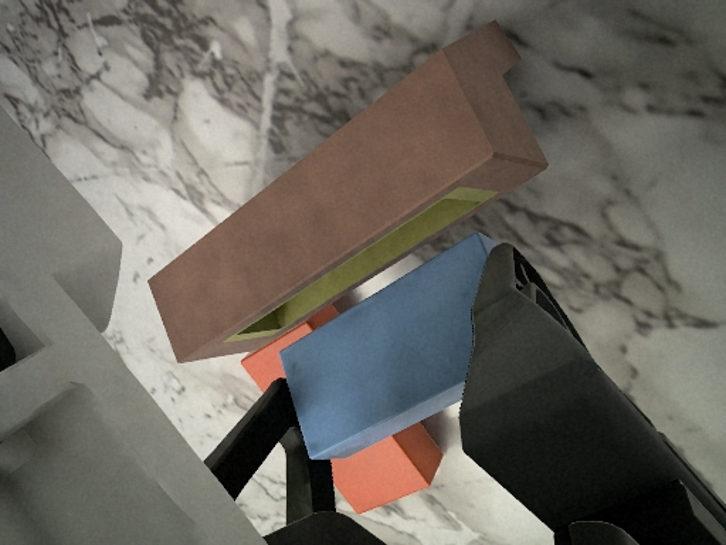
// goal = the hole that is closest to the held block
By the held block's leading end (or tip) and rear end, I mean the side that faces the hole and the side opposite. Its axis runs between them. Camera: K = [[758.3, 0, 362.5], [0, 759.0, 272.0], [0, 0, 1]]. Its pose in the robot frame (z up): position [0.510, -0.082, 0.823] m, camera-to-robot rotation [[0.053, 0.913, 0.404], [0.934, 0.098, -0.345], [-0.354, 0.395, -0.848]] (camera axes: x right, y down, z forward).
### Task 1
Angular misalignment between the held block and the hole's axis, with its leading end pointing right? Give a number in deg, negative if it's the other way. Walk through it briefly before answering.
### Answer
Leading end at (386, 299)
20 mm back along its center line: (414, 375)
If it were straight, that would be at (420, 376)
The difference has a component of 5.4 px left
At about 4.3 px/mm, that's 5.4 / 4.3 = 1.3 mm
Its rear end leans asin(1.3 / 20) = 4° that way, so its leading end points right
Final answer: 4
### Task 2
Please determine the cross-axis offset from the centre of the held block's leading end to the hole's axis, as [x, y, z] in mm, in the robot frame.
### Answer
[-11.0, 0.9, 18.5]
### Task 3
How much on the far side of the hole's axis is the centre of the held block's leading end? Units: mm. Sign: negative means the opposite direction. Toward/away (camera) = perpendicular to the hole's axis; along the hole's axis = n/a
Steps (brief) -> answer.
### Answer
Leading end at (386, 299), hole at (351, 272)
Gap along the axis ≈ 4.5 mm
Pushed straight in, it lands at (378, 283)
Its miss has a component of 21.0 px farther from the camera
Scale that way ≈ 1.0 px/mm
Offset = 21.0 / 1.0 = 21.0 mm
Final answer: 21.0
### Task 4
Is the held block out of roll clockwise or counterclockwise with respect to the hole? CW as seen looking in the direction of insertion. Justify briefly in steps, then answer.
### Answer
Across its leading end, its midline runs from (295, 354) to (490, 237)
Matched to the hole, that would run from (303, 355) to (484, 234)
So it's rolled about 6° clockwise
Final answer: clockwise
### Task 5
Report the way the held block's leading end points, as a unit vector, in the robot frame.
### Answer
[-0.63, -0.52, -0.58]
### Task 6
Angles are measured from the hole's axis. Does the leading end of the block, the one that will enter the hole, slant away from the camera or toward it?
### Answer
away
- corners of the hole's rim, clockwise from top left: (235, 335), (445, 198), (481, 201), (280, 328)
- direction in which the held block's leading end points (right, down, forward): [-0.31, -0.86, 0.41]
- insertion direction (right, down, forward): [-0.39, -0.89, 0.24]
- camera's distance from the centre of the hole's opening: 16.4 cm
